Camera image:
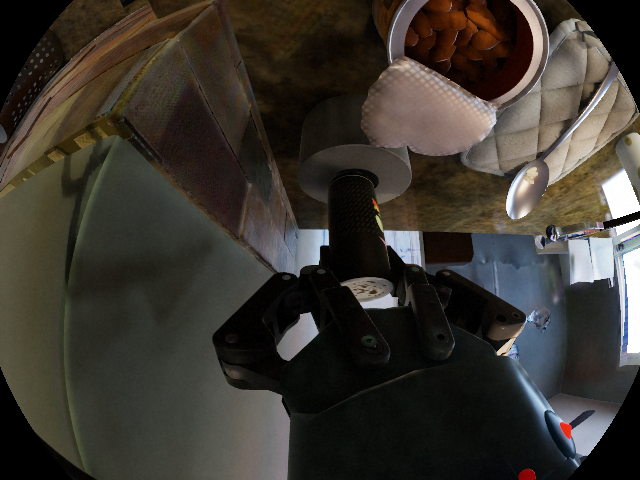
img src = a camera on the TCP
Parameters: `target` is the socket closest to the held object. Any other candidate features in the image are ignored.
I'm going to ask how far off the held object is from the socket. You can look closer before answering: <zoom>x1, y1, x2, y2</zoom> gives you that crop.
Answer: <zoom>230, 140, 440, 350</zoom>
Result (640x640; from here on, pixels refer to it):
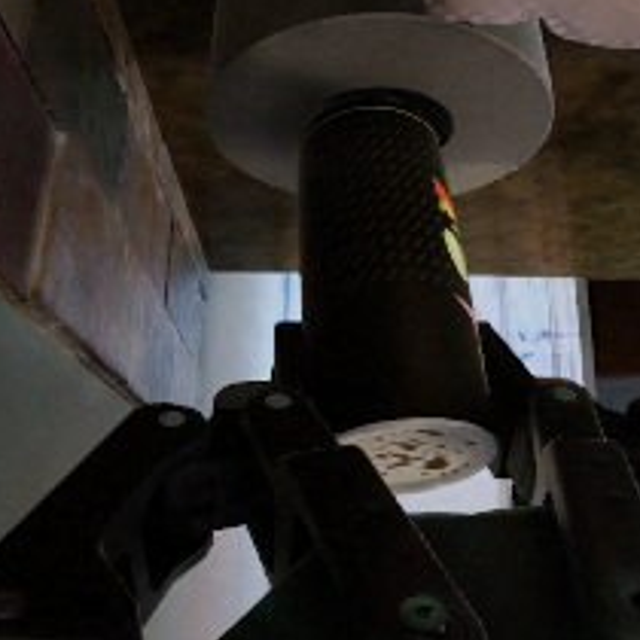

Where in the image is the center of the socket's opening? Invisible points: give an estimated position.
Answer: [380, 129]

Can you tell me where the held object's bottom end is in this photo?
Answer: [367, 150]

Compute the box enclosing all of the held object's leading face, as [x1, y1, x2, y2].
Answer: [295, 95, 437, 198]

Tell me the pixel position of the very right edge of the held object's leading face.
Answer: [438, 144]

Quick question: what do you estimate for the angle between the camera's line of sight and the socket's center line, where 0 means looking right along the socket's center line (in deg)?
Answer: 58

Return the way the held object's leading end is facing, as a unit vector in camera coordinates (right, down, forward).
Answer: [-0.02, -0.82, 0.57]

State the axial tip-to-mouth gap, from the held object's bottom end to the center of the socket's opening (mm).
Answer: 6.6

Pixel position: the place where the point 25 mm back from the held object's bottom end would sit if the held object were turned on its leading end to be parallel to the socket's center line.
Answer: [368, 232]

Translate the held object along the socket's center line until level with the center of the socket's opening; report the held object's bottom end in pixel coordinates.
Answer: [366, 130]

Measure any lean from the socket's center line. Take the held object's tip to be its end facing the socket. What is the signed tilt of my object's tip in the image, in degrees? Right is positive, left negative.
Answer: -5°

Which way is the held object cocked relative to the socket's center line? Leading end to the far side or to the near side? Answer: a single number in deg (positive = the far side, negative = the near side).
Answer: 16

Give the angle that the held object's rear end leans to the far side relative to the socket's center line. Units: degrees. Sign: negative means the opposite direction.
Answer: -16
